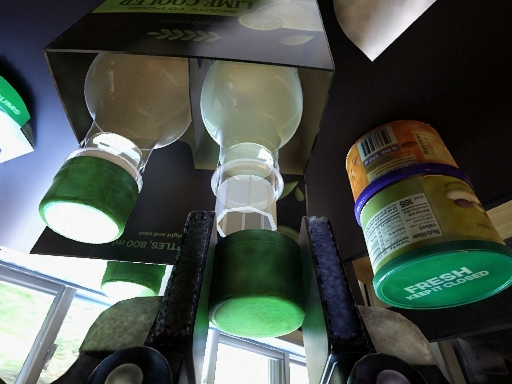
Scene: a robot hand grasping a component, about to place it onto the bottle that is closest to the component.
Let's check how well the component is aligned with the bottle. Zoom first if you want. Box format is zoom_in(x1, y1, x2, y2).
zoom_in(150, 140, 360, 350)
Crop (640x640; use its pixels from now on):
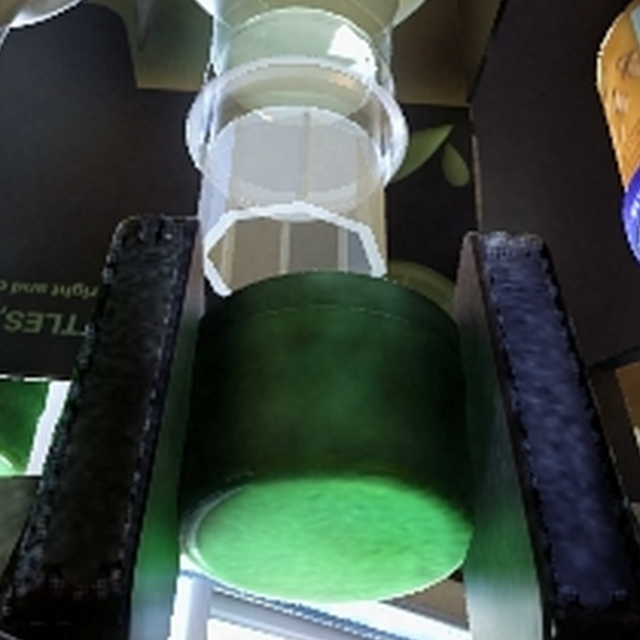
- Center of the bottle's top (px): [290, 262]
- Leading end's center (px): [327, 360]
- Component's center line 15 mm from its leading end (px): [325, 514]
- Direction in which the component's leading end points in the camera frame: [0.02, -0.67, 0.74]
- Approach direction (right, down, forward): [0.02, -0.75, 0.67]
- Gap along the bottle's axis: 14.4 mm
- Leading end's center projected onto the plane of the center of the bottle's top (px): [329, 236]
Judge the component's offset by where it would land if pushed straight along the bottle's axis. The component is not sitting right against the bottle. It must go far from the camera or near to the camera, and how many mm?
Far from the camera, by 4.9 mm.
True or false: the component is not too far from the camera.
True
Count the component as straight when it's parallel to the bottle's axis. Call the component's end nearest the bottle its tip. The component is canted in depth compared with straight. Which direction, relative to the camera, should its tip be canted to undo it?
Toward the camera
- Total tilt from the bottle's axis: 6°
